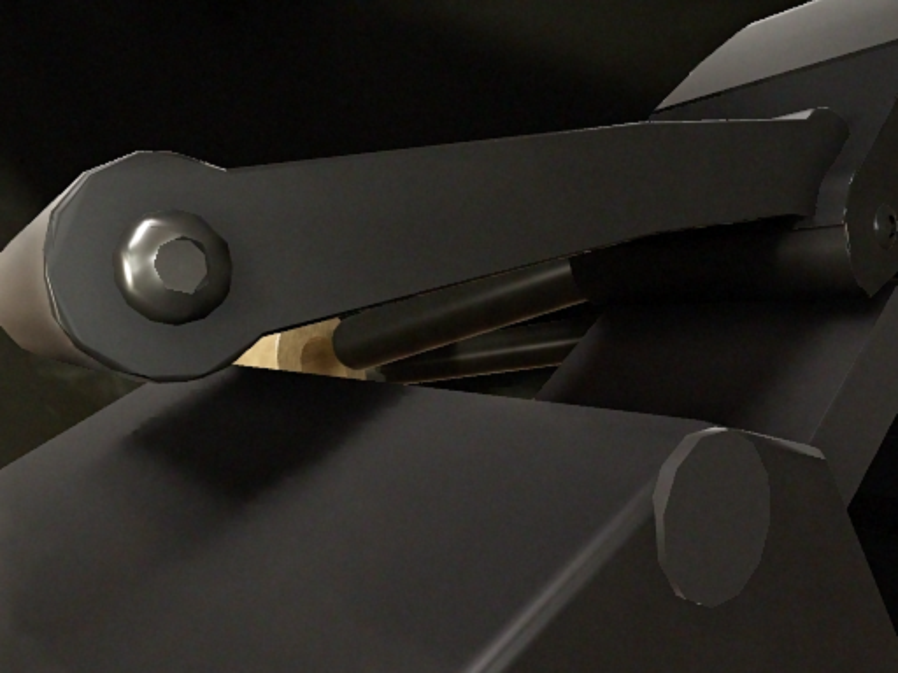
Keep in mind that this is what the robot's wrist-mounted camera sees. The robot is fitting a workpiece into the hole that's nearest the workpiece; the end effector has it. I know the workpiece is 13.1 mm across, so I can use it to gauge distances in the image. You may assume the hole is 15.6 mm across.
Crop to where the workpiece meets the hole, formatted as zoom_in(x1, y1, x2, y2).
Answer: zoom_in(240, 180, 510, 450)
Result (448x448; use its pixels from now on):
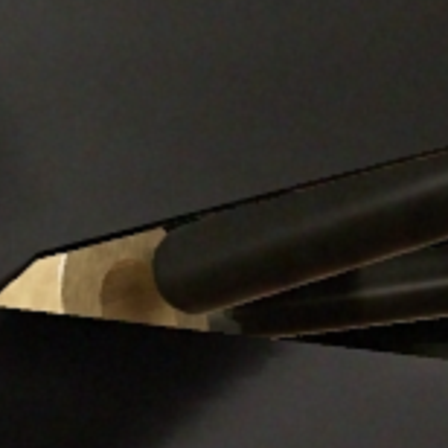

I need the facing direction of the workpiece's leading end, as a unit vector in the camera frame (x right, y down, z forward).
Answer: [-0.79, 0.25, 0.56]

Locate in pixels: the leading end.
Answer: (181, 274)

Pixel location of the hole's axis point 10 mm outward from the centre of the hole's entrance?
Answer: (189, 294)

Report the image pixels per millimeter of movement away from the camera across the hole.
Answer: 4.6

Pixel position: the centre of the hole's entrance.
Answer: (139, 309)

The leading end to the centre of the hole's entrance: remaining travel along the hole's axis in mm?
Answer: 8.3 mm

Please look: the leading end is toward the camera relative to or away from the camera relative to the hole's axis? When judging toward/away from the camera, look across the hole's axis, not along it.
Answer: Away

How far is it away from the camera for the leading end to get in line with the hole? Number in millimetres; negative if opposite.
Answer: -1.6

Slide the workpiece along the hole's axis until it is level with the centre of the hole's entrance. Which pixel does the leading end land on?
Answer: (140, 287)

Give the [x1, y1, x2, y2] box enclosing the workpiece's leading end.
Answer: [148, 232, 211, 317]

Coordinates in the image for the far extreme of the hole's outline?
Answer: (173, 299)

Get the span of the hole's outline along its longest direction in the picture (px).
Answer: 105 px

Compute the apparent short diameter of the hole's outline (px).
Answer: 72 px

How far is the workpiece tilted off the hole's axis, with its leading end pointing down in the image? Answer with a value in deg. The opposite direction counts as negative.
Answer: 1

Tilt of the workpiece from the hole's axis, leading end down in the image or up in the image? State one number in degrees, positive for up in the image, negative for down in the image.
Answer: -1

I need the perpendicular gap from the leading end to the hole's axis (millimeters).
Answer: 3.5 mm
